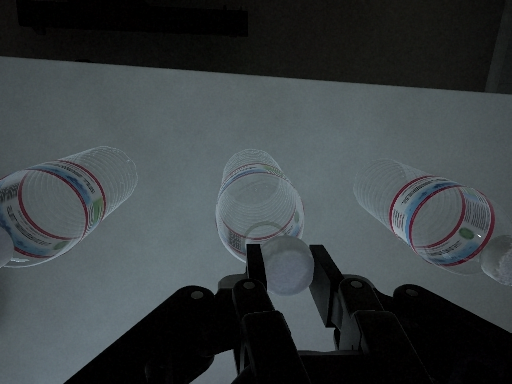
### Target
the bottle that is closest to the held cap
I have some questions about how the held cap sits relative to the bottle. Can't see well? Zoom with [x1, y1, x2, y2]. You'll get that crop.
[210, 200, 340, 330]
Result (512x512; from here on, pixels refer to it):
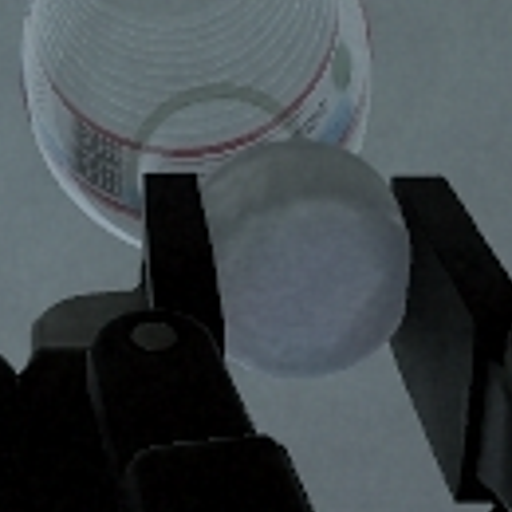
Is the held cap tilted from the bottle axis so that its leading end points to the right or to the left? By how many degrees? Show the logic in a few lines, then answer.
Leading end at (291, 237)
10 mm back along its center line: (302, 279)
If it were straight, that would be at (303, 276)
The difference has a component of 1.3 px to the left
At about 8.27 px/mm, that's 1.3 / 8.27 = 0.2 mm
Its tail end leans asin(0.2 / 10) = 1° that way, so its leading end points to the right
Final answer: 1° right
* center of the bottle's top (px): (226, 205)
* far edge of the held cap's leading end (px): (314, 330)
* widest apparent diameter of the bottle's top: 161 px
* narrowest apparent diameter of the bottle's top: 145 px
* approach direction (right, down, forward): [-0.06, -0.27, 0.96]
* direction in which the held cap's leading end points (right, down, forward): [-0.05, -0.30, 0.95]
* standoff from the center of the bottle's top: 14.6 mm
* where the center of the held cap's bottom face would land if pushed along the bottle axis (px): (276, 188)
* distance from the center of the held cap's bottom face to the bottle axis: 7.4 mm
